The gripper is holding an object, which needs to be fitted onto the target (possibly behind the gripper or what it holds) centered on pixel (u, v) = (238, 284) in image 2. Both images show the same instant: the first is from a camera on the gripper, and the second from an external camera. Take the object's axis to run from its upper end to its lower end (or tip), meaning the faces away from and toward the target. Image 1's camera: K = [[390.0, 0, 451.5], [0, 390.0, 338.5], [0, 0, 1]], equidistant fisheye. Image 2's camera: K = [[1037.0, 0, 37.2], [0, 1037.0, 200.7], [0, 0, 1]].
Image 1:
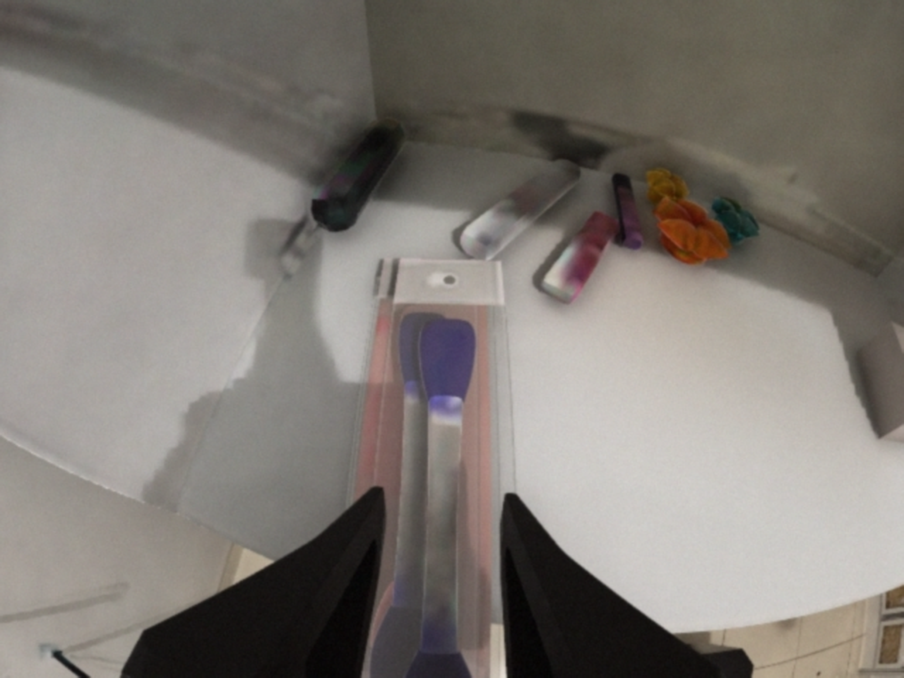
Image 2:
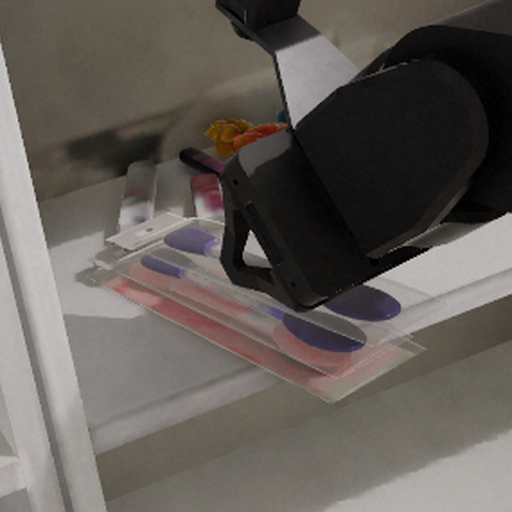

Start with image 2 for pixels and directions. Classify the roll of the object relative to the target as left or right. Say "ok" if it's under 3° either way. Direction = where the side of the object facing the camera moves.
ok
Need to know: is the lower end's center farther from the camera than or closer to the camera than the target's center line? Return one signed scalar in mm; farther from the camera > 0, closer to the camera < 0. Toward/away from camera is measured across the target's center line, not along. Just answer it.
8
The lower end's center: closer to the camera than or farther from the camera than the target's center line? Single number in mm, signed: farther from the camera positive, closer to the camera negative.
8
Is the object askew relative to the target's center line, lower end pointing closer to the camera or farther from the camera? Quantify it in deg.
1° closer
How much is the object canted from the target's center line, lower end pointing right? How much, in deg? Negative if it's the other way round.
1
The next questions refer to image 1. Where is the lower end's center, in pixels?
[443, 487]
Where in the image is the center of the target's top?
[412, 495]
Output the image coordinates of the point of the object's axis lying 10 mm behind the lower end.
[443, 480]
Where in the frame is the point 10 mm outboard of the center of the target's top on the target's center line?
[409, 489]
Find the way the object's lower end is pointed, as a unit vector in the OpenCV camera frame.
[-0.01, 0.56, 0.83]
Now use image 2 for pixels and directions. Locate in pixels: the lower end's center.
[249, 270]
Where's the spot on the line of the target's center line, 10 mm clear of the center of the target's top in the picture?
[235, 265]
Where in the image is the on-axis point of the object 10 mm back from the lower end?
[246, 251]
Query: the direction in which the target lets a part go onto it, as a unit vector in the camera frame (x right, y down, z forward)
[0.21, 0.91, 0.35]
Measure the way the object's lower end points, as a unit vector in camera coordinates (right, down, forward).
[0.22, 0.92, 0.34]
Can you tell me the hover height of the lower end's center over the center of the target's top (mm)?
3
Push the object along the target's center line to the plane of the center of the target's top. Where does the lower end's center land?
[250, 275]
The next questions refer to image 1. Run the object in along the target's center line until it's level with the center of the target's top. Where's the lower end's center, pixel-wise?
[443, 489]
